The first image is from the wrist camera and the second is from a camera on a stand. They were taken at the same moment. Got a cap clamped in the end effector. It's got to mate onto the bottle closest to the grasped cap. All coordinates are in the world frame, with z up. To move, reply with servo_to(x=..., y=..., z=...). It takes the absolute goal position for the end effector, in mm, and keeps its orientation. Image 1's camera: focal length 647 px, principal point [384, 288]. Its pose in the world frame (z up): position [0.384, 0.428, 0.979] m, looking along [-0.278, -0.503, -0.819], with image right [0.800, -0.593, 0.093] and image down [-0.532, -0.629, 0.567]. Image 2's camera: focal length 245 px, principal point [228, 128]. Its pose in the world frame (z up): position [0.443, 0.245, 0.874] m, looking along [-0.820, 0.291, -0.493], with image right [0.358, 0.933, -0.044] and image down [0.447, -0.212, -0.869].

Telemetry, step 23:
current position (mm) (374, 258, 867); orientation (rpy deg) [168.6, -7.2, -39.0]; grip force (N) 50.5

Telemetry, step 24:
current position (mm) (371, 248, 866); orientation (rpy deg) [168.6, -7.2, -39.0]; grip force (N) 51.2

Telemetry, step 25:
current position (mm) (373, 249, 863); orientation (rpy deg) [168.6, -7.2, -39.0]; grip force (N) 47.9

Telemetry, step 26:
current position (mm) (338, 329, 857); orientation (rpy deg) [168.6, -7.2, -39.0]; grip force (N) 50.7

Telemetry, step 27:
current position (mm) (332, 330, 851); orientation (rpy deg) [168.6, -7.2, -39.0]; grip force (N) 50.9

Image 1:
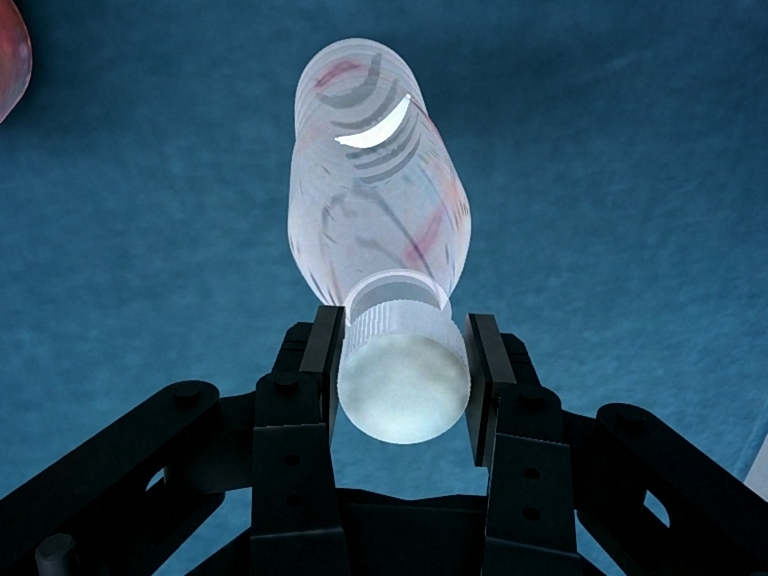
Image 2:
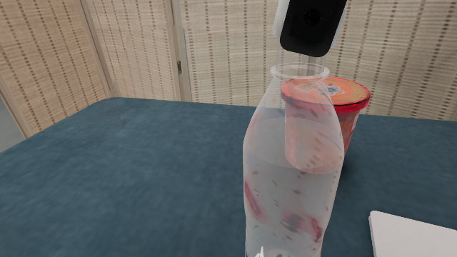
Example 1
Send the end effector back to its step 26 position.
servo_to(x=338, y=329, z=857)
